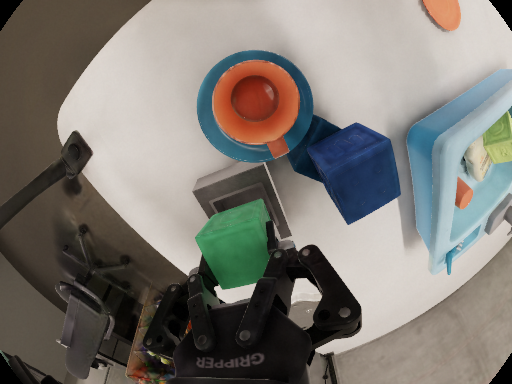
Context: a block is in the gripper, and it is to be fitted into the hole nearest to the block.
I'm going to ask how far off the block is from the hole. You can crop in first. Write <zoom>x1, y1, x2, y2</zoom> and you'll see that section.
<zoom>160, 150, 320, 310</zoom>
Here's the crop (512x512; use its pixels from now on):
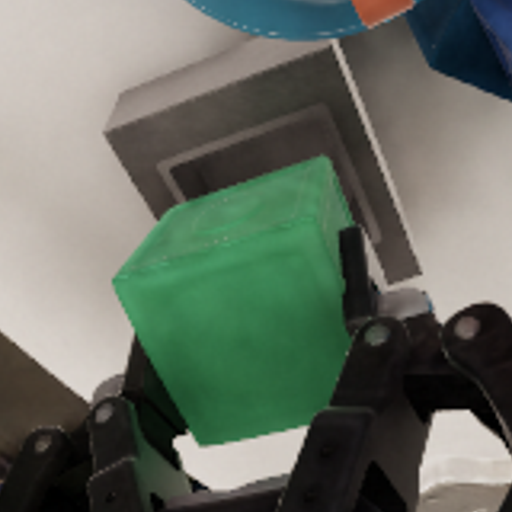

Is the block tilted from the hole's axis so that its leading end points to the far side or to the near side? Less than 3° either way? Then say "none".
Far side

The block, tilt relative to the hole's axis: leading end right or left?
Right

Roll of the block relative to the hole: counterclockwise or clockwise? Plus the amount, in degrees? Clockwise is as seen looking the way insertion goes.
0.2° counterclockwise

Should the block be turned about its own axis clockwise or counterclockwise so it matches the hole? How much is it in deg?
0.2° clockwise

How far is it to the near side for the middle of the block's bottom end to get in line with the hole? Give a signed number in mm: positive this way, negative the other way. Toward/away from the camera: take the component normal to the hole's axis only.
-3.9

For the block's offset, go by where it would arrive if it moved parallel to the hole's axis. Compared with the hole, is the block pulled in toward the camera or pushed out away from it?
Pulled in

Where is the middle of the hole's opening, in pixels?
[274, 204]

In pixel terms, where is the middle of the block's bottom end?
[277, 258]

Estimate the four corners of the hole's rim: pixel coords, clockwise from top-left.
[167, 167], [319, 112], [373, 237], [235, 281]

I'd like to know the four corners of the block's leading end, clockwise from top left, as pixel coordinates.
[167, 206], [327, 152], [386, 307], [233, 350]

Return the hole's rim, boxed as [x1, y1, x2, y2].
[167, 112, 373, 281]

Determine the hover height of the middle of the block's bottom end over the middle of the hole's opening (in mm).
33.9

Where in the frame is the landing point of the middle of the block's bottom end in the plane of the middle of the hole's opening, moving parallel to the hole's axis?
[277, 195]

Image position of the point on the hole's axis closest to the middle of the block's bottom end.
[273, 267]

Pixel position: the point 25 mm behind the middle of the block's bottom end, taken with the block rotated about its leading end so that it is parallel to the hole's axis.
[278, 315]
